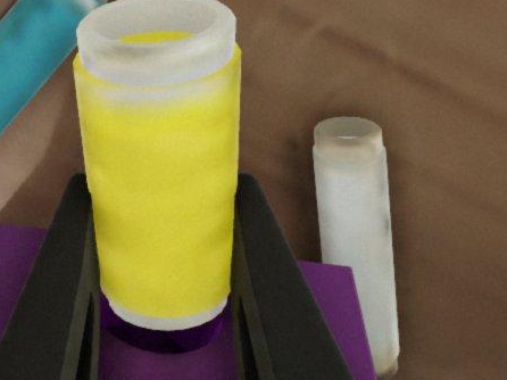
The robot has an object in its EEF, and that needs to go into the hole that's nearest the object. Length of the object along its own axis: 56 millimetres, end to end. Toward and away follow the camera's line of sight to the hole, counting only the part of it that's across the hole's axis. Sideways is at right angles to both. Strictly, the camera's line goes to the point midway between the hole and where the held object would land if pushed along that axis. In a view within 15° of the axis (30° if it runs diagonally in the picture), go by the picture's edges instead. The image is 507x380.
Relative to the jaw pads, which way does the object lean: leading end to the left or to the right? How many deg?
1.5° right

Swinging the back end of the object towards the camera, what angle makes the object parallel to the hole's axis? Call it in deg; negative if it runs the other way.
2.5

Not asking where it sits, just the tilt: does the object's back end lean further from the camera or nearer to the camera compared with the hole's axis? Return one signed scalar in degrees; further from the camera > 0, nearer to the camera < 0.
2.5

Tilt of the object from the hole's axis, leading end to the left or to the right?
Right

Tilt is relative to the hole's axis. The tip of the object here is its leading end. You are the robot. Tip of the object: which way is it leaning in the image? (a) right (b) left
a
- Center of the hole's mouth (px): (157, 309)
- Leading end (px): (167, 299)
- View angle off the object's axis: 31.7°
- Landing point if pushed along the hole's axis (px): (162, 310)
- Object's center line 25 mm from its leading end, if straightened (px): (201, 219)
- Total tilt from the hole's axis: 15.0°
